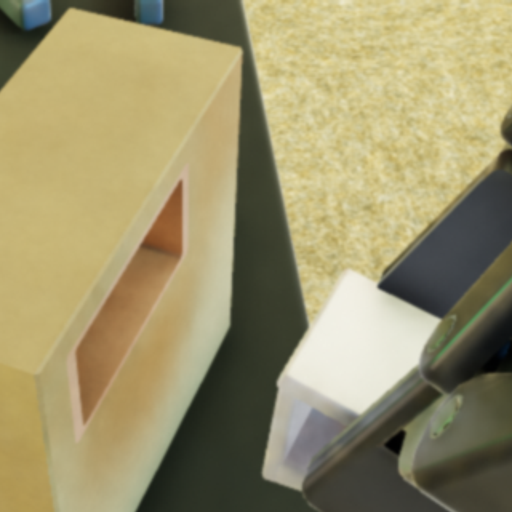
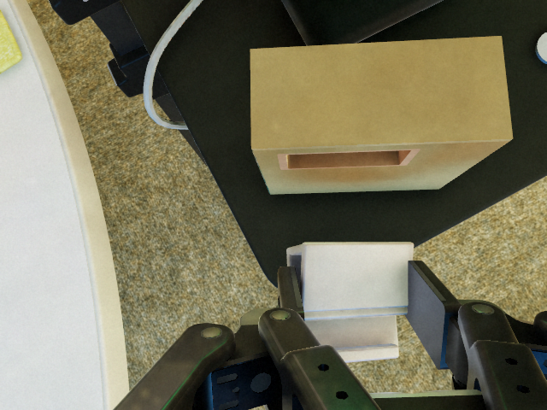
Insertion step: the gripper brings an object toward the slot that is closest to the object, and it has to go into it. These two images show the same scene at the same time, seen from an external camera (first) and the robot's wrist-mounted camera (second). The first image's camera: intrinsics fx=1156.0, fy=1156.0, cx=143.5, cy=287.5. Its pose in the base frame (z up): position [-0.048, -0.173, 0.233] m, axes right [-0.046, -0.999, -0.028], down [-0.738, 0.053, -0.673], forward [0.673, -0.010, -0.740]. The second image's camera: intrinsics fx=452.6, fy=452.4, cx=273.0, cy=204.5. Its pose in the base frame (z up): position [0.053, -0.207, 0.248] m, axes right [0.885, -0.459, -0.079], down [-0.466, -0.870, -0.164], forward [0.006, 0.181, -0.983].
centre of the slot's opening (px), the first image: (134, 298)
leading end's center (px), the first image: (303, 364)
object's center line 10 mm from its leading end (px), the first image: (360, 381)
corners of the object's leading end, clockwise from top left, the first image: (343, 265), (323, 357), (256, 479), (277, 373)
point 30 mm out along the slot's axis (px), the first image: (298, 349)
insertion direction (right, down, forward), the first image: [-0.92, -0.28, 0.29]
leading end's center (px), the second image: (349, 244)
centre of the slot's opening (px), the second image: (345, 160)
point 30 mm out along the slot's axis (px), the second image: (349, 240)
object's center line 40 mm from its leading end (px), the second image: (355, 356)
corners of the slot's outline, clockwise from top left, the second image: (285, 154), (411, 150), (399, 164), (287, 168)
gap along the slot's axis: 31.0 mm
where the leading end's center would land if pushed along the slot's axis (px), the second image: (345, 162)
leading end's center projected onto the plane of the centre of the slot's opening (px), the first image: (135, 312)
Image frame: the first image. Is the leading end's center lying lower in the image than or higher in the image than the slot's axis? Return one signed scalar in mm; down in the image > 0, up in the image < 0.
2.3
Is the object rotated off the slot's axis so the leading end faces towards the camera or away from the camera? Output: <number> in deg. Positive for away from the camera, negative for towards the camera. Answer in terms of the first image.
0
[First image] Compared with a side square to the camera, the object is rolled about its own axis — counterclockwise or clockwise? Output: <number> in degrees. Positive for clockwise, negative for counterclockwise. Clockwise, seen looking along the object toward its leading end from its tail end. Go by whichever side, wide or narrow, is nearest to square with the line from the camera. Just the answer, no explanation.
-30
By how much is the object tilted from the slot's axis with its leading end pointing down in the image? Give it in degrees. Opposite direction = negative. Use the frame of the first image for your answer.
1
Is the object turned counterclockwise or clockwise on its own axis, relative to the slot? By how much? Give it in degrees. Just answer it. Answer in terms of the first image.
clockwise, 21°
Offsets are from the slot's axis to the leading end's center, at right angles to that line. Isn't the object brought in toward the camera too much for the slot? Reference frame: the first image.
No
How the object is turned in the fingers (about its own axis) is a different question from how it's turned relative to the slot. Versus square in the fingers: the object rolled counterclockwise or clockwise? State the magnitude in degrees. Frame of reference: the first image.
clockwise, 16°
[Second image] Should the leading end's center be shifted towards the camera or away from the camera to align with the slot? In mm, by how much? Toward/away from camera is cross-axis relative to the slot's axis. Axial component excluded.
towards, 3.9 mm
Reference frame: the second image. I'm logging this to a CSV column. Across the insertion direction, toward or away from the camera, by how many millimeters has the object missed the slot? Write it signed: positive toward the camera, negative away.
-3.9
